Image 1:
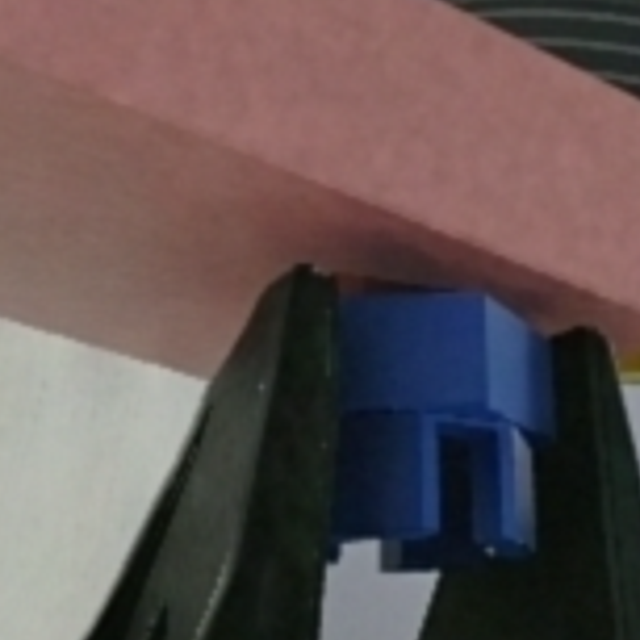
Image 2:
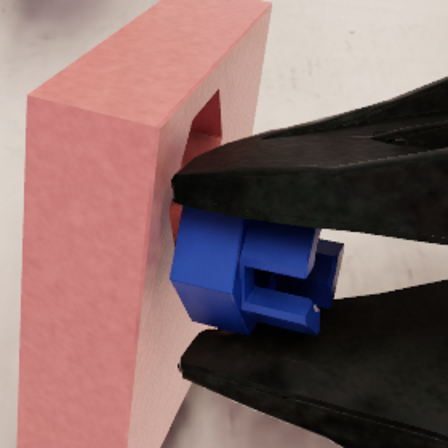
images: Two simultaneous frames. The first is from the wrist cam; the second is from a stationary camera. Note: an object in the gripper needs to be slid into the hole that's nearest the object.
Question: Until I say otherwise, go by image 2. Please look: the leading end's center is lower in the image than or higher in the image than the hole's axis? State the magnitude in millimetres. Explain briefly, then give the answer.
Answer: Leading end at (206, 235), hole at (197, 171)
Gap along the axis ≈ 6.3 mm
Pushed straight in, it lands at (175, 226)
Its miss has a component of 59.3 px toward the bottom of the picture
Scale that way ≈ 4.99 px/mm
Offset = 59.3 / 4.99 = 11.9 mm
=> 11.9 mm lower

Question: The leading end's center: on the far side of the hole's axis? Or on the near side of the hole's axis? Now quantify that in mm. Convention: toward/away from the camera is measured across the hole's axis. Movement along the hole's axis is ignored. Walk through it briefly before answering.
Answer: Image 2: leading end at (206, 235), hole at (197, 171)
Image 1: leading end at (402, 341), hole at (412, 329)
Let g be the gap along the axis, d the offset away from image 2's camera, and s the offset downward in image 2
s ≈ 11.9 mm
In image 2 it looks 4.6 mm out along the axis: 0.98 g + 0.22 d - 0.01 s = 4.6
In image 1 it looks -0.8 mm across the axis (right is positive): -0.84 d - 0.54 s = -0.8
Solving: g = 6.3 mm, d = -6.7 mm
=> 6.7 mm to the near side

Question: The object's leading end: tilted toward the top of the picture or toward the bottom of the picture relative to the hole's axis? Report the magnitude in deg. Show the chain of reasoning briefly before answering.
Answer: Leading end at (206, 235)
20 mm back along its center line: (305, 255)
If it were straight, that would be at (306, 263)
The difference has a component of 7.9 px toward the top of the picture
At about 5.43 px/mm, that's 7.9 / 5.43 = 1.5 mm
Its tail end leans asin(1.5 / 20) = 4° that way, so its leading end points toward the bottom of the picture
=> 4° down

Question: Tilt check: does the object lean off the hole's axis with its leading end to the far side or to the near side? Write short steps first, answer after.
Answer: If it were straight, the object would be seen about 79° from end-on
It's seen about 69° from end-on
Its tail end leans 79 - 69 = 10° to the near side, so its leading end points to the far side
=> Far side
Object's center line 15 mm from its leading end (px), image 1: (404, 471)
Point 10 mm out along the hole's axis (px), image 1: (398, 404)
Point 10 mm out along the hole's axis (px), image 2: (244, 183)
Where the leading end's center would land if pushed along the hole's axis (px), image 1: (412, 289)

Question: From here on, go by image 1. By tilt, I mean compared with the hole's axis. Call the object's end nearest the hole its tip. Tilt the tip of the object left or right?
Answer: Right

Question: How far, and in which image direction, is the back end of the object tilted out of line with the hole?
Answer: 11° to the right
